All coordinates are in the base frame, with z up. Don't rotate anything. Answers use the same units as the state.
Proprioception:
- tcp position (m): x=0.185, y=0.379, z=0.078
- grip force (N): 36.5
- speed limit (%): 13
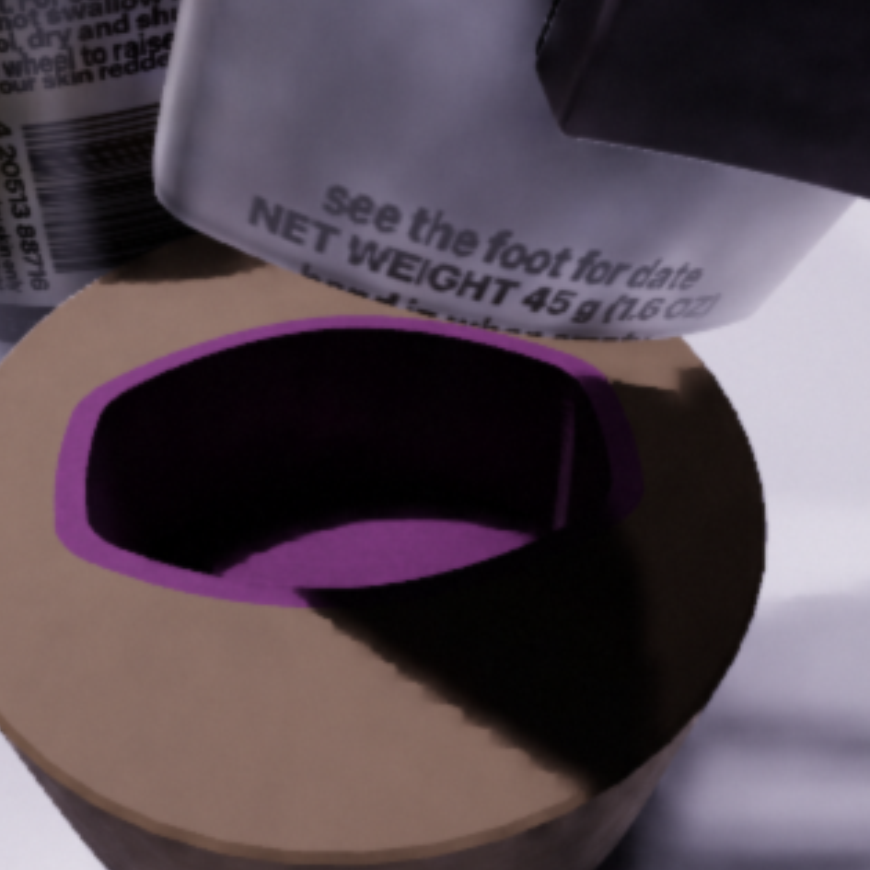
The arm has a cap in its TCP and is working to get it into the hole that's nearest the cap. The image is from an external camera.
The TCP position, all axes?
x=0.185, y=0.379, z=0.078
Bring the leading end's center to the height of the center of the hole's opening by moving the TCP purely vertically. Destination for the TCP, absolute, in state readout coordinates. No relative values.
x=0.185, y=0.379, z=0.052
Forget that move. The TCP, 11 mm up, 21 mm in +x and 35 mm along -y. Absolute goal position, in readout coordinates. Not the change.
x=0.206, y=0.344, z=0.089
